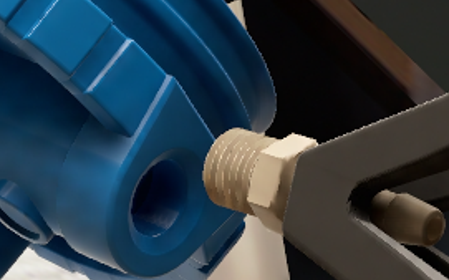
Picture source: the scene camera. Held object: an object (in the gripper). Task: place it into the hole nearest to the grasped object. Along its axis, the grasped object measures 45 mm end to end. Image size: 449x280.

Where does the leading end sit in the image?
x=227, y=166
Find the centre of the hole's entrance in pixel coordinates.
x=167, y=201
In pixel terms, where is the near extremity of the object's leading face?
x=204, y=156
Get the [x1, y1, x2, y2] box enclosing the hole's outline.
[132, 153, 203, 249]
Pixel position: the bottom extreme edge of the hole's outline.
x=148, y=248
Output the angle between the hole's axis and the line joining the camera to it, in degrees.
50.2
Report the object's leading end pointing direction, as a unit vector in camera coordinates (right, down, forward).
[-0.74, -0.24, 0.63]
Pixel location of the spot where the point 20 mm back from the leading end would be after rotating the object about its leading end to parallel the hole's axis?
x=315, y=201
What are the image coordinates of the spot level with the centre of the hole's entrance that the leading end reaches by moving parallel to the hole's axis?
x=165, y=141
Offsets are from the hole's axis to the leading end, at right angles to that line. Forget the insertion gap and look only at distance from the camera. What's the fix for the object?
Move it away from the camera.
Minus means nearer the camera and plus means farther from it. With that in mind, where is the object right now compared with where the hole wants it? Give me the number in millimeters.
-6.5 mm
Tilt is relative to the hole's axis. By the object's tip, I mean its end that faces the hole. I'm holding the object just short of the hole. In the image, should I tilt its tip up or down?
Up
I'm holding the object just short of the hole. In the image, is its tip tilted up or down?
Down
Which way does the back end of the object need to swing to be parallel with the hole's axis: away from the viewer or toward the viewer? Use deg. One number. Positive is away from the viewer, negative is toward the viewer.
0.0
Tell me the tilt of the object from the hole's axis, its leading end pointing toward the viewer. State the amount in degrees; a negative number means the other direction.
0.0
